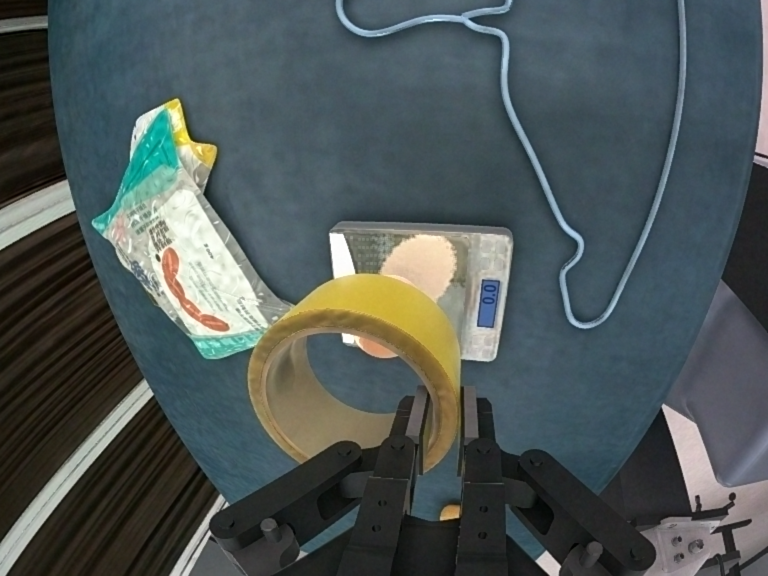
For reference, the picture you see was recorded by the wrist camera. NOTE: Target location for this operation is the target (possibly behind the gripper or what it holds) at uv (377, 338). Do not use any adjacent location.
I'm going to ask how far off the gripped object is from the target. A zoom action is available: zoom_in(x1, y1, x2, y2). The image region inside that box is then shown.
zoom_in(270, 240, 500, 470)
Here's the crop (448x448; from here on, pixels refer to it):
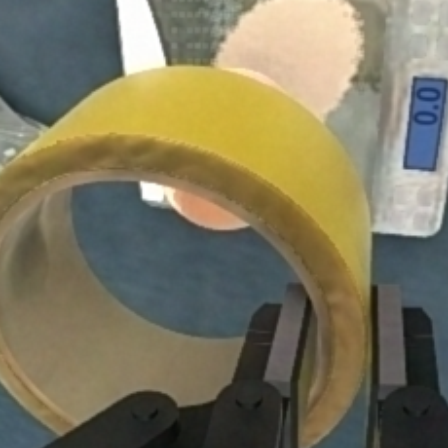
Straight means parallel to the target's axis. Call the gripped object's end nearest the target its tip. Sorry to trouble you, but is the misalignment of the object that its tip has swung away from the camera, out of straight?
Yes
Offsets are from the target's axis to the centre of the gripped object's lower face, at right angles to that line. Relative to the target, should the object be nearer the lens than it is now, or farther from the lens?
Nearer
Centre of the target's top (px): (209, 191)
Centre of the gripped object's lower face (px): (197, 230)
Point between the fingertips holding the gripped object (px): (341, 333)
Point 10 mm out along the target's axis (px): (199, 211)
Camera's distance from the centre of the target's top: 21.7 cm
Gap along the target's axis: 0.015 m
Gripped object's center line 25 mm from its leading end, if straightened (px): (170, 289)
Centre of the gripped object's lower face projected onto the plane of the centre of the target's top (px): (211, 199)
